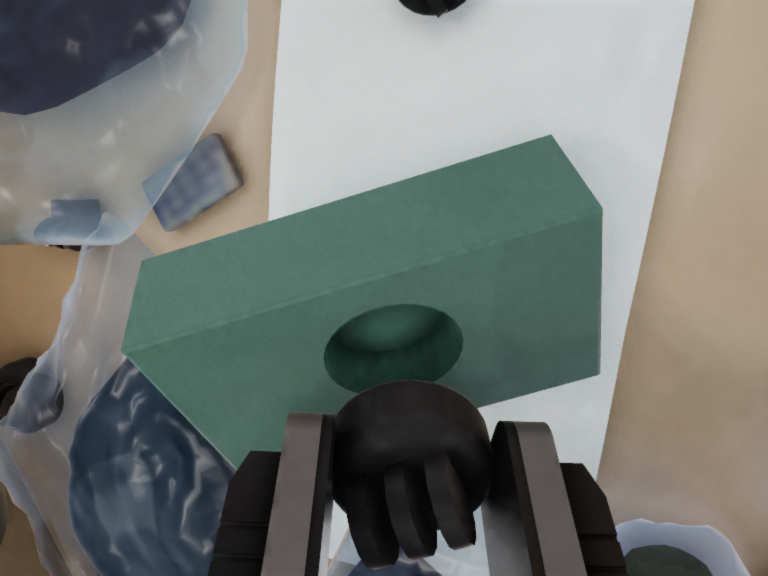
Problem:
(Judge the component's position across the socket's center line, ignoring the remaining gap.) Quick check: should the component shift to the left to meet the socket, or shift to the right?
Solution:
It should shift to the right.
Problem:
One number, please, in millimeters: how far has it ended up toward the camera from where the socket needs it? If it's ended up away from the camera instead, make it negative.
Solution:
+2 mm
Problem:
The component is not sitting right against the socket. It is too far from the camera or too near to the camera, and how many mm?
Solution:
Too near to the camera, by 2 mm.
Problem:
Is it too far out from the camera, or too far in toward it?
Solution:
Too far in toward the camera, 2 mm.
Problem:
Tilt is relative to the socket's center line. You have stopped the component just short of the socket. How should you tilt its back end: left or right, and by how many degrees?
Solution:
Right, 6°
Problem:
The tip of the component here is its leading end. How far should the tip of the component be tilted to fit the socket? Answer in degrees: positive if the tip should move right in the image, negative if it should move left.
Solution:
-6°
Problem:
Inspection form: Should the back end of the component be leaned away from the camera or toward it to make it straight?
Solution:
The back end should be leaned 14° away from the camera.
